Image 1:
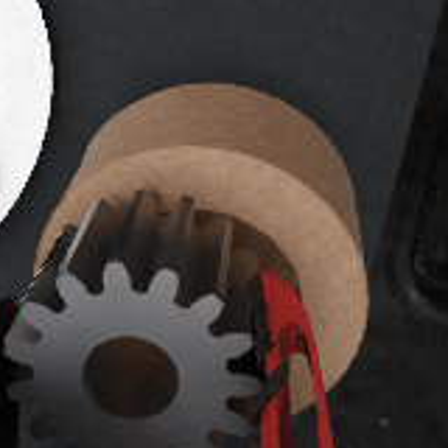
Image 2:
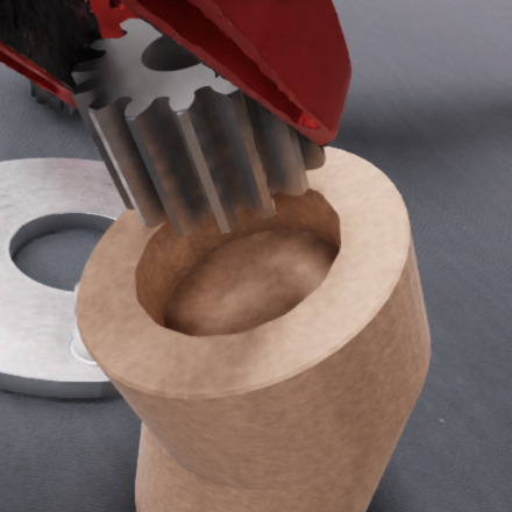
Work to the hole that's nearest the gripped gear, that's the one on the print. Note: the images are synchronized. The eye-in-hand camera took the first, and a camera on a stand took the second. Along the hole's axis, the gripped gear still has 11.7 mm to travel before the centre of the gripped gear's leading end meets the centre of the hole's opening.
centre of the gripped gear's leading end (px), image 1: (154, 289)
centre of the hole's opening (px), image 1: (197, 301)
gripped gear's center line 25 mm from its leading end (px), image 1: (131, 376)
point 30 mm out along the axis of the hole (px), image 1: (176, 408)
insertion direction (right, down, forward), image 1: [0.10, -0.32, 0.94]
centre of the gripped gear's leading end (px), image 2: (224, 166)
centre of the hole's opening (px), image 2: (235, 251)
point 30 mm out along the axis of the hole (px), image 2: (180, 129)
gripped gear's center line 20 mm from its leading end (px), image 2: (193, 76)
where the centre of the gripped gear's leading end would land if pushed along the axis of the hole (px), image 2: (242, 209)
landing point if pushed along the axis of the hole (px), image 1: (164, 255)
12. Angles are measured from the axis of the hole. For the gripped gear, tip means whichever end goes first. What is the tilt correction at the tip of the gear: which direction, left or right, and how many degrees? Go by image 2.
Right, 3°
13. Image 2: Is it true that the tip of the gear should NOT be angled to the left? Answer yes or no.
yes
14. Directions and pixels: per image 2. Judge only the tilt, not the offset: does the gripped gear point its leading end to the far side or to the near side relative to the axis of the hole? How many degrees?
near side, 1°
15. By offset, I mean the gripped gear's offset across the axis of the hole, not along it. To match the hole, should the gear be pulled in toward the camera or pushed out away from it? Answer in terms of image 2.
Pulled in
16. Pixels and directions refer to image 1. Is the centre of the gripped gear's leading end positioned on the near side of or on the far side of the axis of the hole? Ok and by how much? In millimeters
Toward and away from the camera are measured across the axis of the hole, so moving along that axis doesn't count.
near side, 9 mm
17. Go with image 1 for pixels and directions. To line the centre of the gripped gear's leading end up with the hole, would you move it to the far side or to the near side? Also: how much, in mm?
far side, 9 mm
